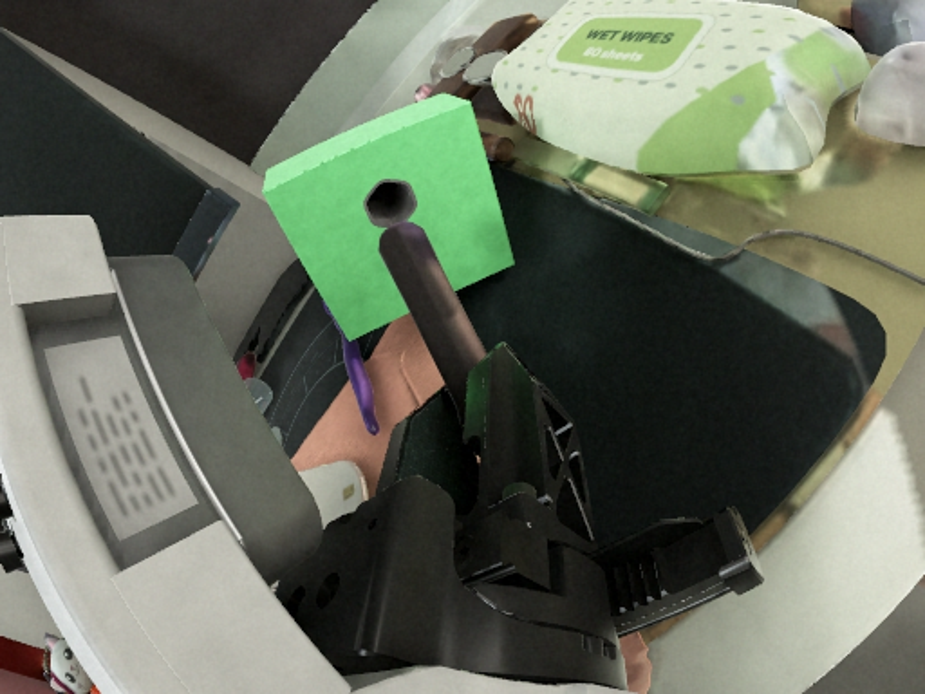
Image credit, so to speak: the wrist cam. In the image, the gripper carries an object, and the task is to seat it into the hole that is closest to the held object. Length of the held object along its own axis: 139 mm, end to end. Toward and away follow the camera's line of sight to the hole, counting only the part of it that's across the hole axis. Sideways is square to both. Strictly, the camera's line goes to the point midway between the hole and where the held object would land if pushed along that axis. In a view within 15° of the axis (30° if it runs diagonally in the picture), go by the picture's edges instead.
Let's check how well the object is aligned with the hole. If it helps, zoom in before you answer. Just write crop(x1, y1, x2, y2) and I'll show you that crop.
crop(250, 140, 570, 460)
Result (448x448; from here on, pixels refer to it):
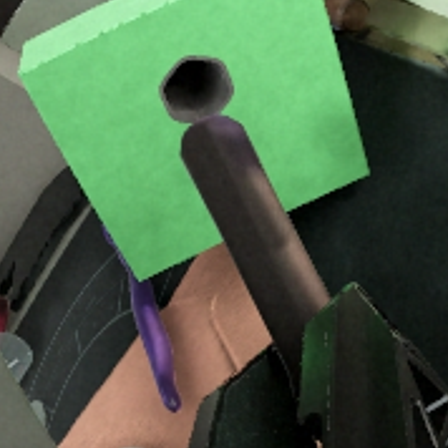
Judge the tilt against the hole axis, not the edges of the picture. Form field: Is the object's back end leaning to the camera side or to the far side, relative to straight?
The back end leans 23.4° to the far side.
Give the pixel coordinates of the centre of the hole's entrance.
(197, 90)
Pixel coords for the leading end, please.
(206, 132)
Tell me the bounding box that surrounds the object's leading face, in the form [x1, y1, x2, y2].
[178, 110, 234, 153]
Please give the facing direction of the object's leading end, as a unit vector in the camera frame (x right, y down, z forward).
[-0.42, -0.82, 0.40]
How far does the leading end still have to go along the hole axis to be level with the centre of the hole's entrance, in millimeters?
30.5 mm
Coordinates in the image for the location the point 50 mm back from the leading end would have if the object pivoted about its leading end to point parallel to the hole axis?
(262, 227)
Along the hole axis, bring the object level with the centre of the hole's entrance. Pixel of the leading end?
(185, 95)
